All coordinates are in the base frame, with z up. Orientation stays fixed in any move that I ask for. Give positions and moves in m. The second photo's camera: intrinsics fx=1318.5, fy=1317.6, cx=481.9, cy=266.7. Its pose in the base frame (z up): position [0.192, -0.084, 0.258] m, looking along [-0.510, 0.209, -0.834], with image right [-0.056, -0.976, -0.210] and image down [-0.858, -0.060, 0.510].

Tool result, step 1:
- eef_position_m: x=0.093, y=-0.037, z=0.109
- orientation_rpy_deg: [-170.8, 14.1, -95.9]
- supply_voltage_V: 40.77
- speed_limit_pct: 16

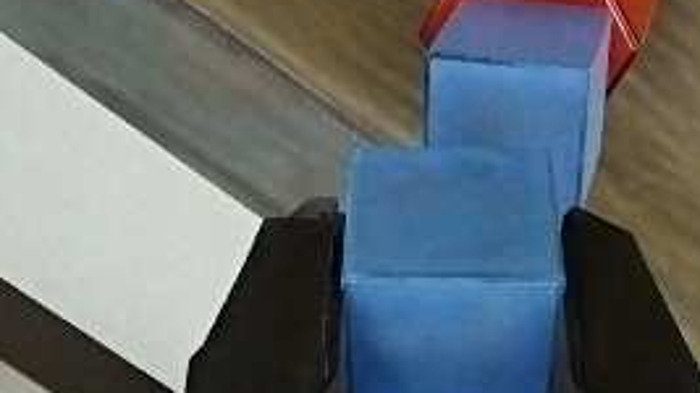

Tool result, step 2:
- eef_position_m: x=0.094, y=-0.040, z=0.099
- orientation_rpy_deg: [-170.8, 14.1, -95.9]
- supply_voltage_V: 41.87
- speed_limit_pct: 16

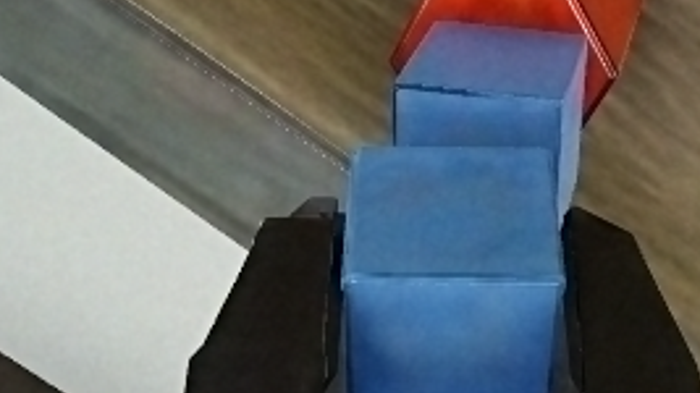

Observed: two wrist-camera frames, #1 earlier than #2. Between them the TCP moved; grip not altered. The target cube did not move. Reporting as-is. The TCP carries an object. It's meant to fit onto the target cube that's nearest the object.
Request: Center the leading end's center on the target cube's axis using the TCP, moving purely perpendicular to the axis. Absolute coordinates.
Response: x=0.094, y=-0.040, z=0.099

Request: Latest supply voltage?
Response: 41.87 V

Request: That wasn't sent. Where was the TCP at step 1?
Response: x=0.093, y=-0.037, z=0.109
